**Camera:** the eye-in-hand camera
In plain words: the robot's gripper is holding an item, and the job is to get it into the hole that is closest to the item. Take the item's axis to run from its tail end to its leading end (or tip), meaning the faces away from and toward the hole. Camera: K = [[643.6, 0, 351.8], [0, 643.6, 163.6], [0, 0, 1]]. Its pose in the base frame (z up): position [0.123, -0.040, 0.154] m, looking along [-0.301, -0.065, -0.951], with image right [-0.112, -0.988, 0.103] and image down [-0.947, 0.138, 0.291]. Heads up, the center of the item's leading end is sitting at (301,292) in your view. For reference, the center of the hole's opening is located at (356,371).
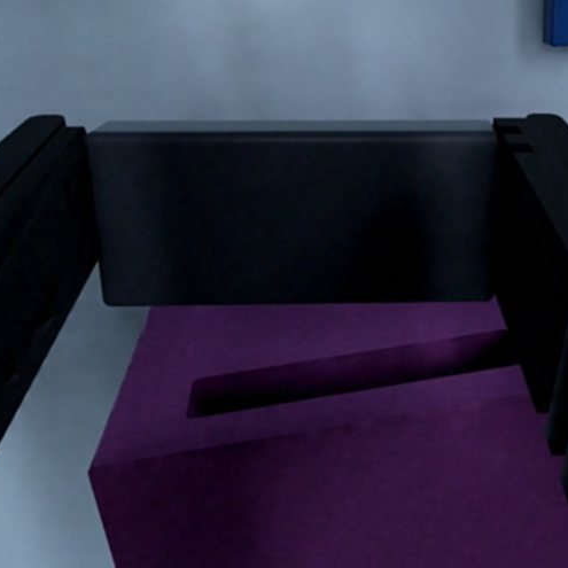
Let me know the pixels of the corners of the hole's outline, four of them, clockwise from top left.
(193,379), (507,328), (529,362), (184,419)

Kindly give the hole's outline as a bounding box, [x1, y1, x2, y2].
[184, 328, 529, 419]

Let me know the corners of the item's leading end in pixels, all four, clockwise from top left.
(120,281), (481,276), (495,304), (100,310)

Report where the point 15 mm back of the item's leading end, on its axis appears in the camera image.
(299,167)

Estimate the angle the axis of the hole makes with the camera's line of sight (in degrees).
55°

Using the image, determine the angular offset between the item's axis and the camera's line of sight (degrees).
62°

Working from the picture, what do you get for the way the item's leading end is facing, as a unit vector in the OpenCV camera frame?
[-0.01, 0.96, 0.29]

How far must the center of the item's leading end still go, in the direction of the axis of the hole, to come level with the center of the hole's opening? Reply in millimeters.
17 mm

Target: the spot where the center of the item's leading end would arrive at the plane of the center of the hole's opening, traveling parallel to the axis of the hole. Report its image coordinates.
(320,414)

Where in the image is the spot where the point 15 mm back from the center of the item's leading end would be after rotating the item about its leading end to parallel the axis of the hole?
(282,168)

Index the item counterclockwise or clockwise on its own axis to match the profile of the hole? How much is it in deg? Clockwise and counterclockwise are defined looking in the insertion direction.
counterclockwise, 4°

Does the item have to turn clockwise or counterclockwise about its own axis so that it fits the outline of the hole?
counterclockwise

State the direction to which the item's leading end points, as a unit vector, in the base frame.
[-0.99, 0.12, 0.00]

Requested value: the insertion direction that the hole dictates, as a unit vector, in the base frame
[-1.00, 0.00, 0.00]

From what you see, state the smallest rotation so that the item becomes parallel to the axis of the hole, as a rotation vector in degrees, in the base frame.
[0, 0, 7]

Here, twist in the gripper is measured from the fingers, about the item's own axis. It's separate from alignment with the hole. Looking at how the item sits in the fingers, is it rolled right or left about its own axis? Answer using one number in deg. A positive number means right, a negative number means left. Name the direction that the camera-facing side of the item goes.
0

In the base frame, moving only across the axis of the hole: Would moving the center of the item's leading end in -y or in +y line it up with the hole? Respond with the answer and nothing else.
-y

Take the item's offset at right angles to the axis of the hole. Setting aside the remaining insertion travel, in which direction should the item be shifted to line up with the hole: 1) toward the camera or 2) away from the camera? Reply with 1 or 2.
2

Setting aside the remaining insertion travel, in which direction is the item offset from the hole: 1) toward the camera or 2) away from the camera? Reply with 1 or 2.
1
